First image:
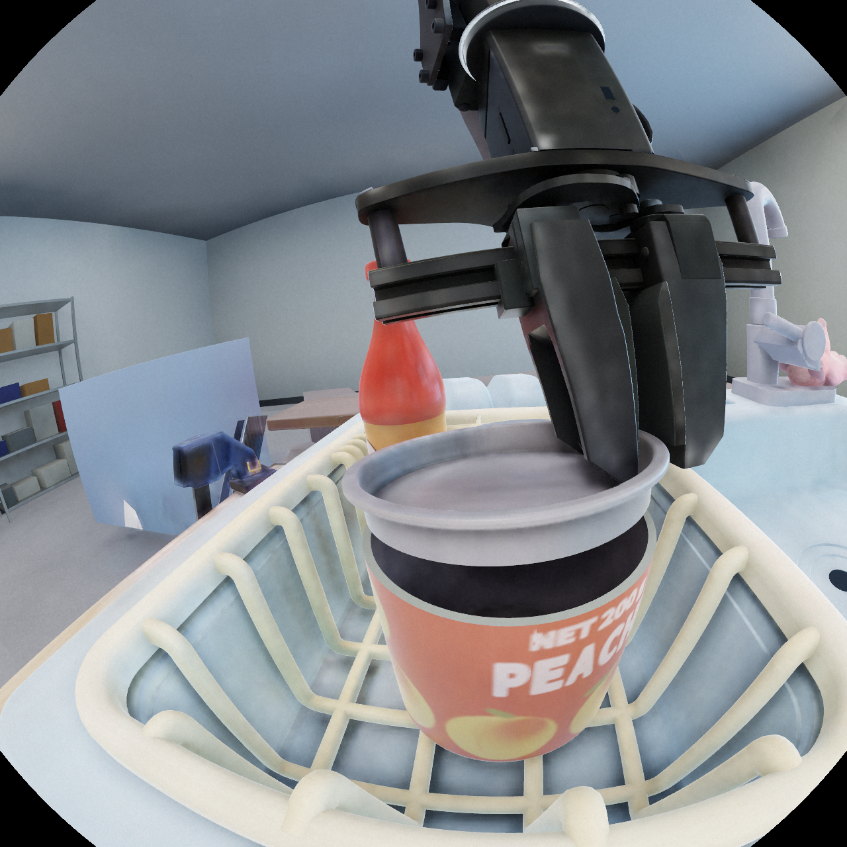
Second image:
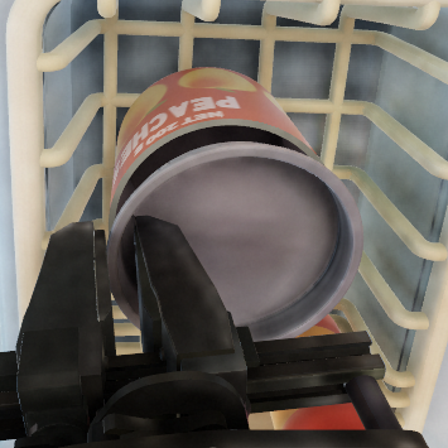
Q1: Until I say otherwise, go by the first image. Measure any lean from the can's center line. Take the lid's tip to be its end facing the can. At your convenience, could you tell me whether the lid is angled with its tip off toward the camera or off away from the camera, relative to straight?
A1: Toward
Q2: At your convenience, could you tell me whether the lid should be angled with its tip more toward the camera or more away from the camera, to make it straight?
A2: Away
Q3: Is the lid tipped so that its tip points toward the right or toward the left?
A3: Its tip points toward the right.
